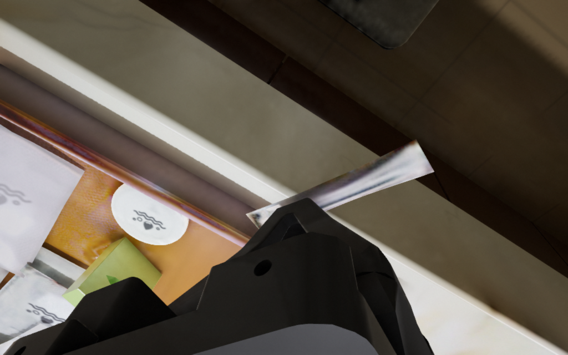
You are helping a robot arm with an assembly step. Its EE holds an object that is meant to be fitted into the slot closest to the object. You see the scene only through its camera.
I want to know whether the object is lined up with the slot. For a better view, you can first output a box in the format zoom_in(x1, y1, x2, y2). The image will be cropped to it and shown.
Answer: zoom_in(20, 15, 360, 355)
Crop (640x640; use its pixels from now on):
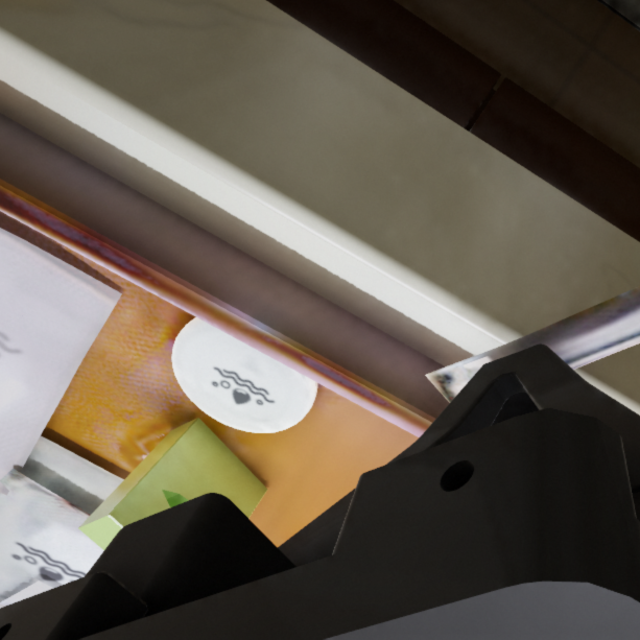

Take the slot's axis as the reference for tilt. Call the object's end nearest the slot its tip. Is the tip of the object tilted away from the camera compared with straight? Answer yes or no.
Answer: no

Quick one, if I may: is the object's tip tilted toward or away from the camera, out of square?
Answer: Toward

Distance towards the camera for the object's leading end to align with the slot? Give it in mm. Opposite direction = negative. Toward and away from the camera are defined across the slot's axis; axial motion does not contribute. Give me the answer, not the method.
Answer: 5.4

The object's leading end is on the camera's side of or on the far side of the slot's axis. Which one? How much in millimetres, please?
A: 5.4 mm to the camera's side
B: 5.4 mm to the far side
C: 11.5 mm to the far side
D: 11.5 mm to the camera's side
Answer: B
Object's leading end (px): (443,398)
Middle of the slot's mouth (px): (184,508)
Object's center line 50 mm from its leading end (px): (626,322)
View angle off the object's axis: 61°
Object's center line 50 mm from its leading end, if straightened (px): (625,322)
